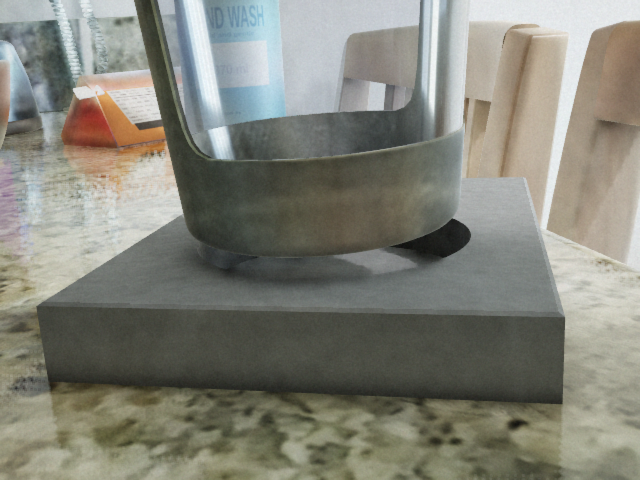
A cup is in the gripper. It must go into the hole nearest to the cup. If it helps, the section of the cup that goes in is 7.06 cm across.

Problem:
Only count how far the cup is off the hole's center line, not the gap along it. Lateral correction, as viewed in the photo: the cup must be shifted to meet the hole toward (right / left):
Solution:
Right

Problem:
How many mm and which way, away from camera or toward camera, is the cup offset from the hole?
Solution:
6.8 mm toward the camera.
